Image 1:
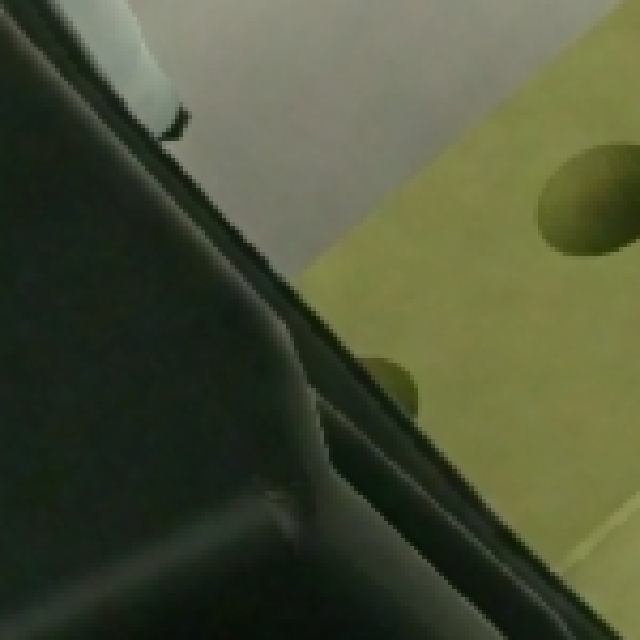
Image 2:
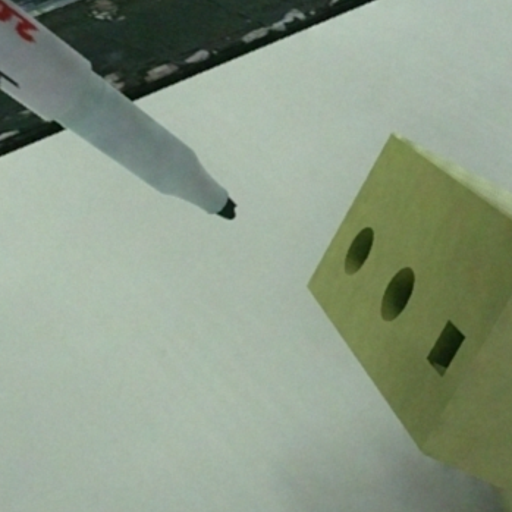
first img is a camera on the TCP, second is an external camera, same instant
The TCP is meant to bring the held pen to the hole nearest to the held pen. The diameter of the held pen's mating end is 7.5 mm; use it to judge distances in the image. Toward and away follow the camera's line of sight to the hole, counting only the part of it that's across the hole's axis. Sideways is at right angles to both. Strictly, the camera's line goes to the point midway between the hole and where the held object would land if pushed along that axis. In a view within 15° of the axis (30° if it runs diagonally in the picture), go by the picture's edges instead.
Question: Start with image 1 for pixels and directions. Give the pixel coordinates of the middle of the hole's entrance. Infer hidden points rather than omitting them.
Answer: [350, 417]
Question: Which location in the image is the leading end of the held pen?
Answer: [175, 131]
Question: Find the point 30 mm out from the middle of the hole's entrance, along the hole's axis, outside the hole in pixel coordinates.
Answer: [158, 129]
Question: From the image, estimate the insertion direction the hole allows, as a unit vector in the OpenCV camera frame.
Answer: [0.29, 0.61, 0.74]
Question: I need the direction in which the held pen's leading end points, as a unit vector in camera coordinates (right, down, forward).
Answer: [0.30, 0.35, 0.89]
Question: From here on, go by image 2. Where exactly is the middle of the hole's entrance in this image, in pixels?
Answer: [397, 294]
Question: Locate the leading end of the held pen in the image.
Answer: [236, 215]
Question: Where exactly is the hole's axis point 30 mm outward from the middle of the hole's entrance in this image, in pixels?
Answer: [231, 216]
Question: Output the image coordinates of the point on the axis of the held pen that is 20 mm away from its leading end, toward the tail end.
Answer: [138, 143]
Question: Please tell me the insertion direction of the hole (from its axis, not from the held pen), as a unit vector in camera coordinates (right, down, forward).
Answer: [0.86, 0.42, 0.28]
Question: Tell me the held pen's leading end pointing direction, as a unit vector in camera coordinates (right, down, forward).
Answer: [0.69, 0.53, 0.50]
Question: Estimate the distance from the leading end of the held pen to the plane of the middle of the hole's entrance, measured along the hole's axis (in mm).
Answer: 29
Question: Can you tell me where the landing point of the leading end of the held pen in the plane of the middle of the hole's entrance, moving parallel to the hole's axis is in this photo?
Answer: [396, 291]
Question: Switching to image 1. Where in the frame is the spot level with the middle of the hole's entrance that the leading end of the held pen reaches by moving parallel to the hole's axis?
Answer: [360, 411]
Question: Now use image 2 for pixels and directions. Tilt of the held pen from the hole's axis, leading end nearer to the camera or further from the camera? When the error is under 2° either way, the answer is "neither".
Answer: Further
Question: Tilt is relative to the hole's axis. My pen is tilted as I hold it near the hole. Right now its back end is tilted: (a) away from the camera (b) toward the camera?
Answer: b
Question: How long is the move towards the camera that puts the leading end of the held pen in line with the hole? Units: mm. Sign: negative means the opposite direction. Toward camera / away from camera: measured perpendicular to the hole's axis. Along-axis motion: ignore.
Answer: 1
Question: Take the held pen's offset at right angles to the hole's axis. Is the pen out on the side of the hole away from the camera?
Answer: Yes
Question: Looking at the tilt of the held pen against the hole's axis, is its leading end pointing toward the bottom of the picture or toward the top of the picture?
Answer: Down
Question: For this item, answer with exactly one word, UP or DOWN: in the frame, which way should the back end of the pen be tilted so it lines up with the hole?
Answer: DOWN
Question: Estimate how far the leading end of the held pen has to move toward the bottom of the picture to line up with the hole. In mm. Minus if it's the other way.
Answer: 0
